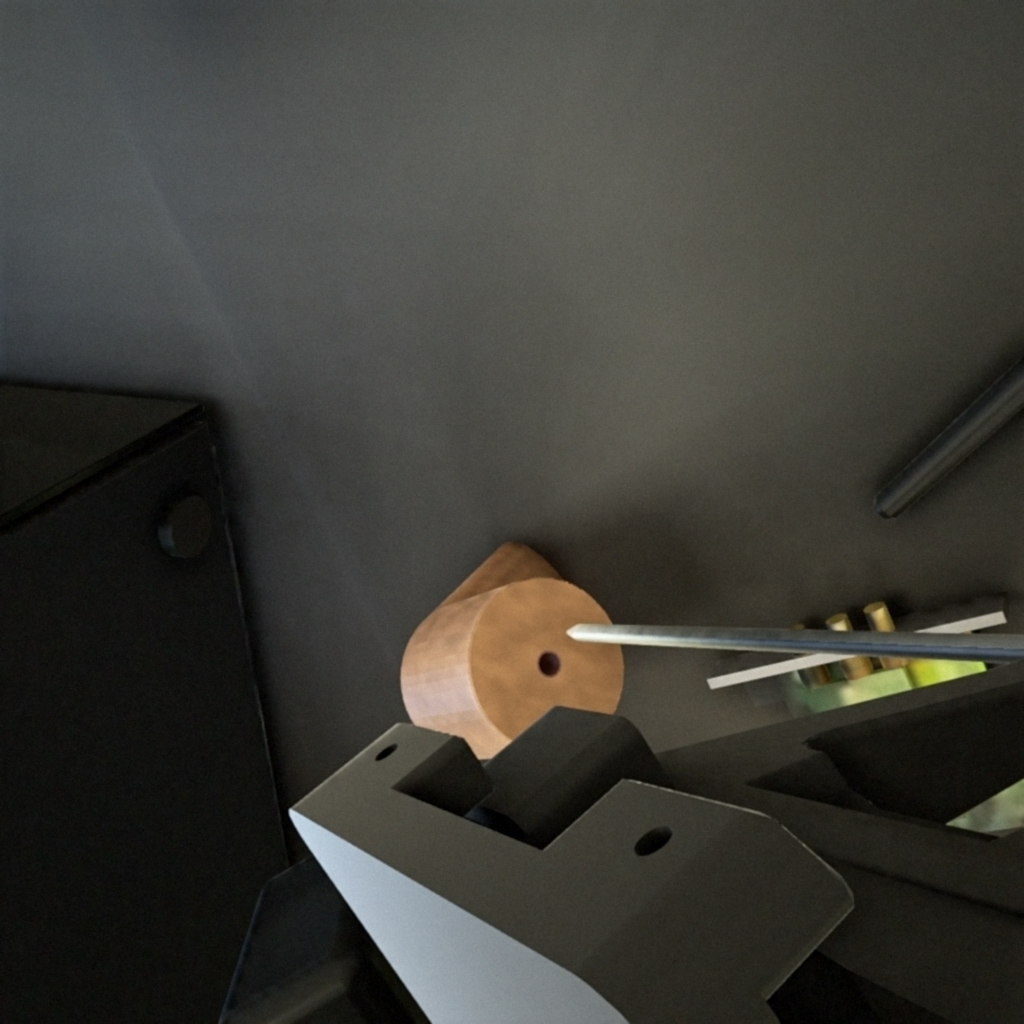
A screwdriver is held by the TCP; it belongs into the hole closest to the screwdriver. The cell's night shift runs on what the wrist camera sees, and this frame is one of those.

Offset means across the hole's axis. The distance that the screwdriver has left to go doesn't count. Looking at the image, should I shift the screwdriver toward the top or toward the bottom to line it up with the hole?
Shift it toward the bottom of the image.

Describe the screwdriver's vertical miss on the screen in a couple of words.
Too far up

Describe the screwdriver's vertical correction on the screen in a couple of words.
Move it down

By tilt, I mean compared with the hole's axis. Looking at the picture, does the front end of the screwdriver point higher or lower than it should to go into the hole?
higher

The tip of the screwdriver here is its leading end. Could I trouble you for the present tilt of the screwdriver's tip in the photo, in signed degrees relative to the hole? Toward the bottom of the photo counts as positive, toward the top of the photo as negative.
-8°

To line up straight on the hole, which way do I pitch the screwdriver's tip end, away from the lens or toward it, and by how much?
Toward the lens, 3°

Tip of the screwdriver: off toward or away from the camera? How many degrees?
Away, 3°
